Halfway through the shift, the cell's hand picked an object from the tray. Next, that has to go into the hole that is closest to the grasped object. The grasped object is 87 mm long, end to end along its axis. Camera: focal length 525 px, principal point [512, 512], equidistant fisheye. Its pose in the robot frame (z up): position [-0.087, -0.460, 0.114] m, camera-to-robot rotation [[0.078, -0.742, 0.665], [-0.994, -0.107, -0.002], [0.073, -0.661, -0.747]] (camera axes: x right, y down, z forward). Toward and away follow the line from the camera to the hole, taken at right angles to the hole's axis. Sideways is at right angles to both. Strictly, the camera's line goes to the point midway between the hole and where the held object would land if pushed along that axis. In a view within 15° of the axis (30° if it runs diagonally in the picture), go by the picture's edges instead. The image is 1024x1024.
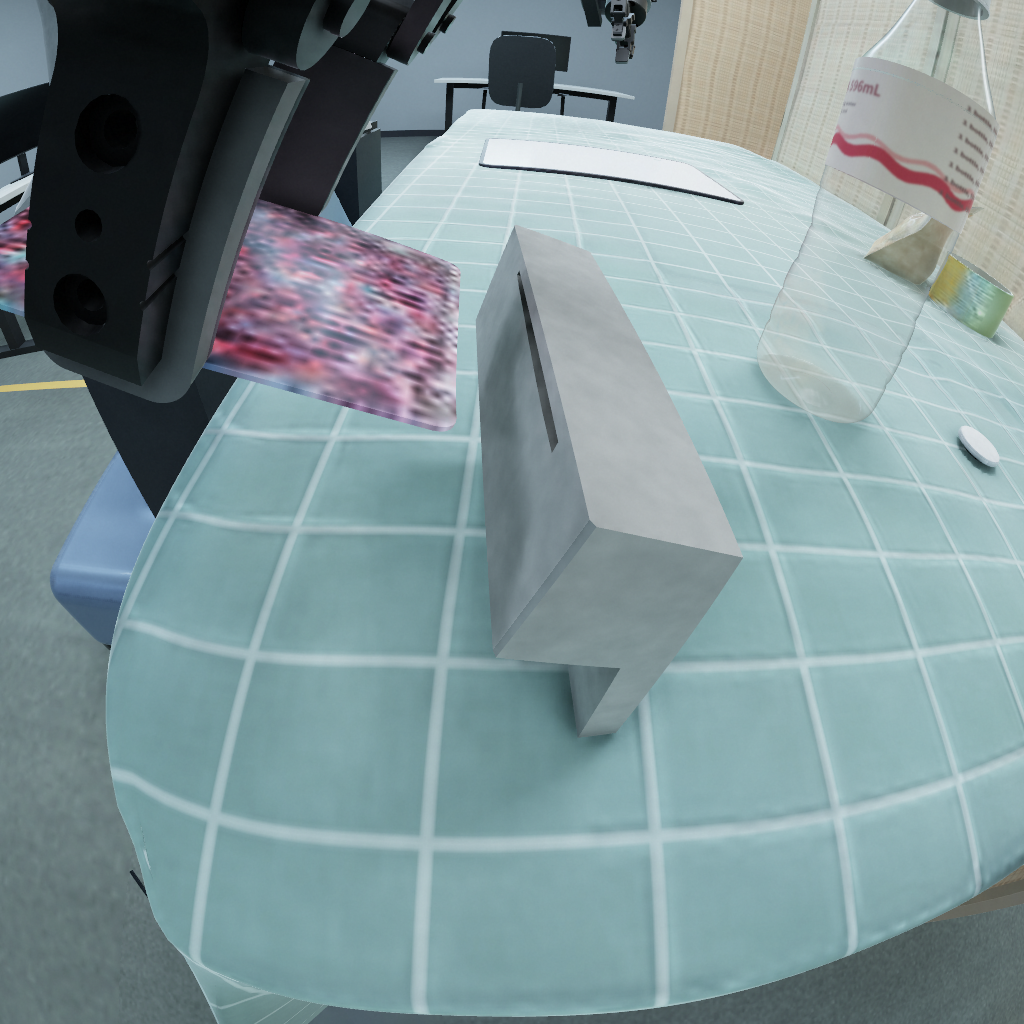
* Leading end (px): [457, 330]
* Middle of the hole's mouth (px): [531, 338]
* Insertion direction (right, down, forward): [0.93, 0.19, 0.32]
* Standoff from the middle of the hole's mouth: 12.2 mm
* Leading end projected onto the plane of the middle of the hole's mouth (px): [524, 349]
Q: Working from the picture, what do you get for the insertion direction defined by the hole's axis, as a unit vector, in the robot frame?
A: [0.14, -0.94, -0.30]
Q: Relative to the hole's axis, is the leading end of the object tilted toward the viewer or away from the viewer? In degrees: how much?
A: Away, 2°
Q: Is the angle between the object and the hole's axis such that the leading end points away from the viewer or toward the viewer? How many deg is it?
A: Away, 2°
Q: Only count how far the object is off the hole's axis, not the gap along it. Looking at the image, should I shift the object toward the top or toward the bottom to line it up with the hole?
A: Shift it toward the top of the image.
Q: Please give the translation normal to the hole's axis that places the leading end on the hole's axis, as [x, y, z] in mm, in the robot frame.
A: [-0.3, -0.9, 2.6]
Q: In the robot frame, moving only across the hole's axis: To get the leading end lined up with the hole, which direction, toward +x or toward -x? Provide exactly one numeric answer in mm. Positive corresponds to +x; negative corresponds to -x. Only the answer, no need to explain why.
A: -0.3
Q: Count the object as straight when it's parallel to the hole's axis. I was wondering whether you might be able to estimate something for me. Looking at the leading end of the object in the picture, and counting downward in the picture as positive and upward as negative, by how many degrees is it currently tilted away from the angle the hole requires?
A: +5°
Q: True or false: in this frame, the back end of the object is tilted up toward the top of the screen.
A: True
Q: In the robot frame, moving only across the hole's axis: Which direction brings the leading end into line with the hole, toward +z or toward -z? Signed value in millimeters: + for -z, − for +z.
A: -2.6
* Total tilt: 5°
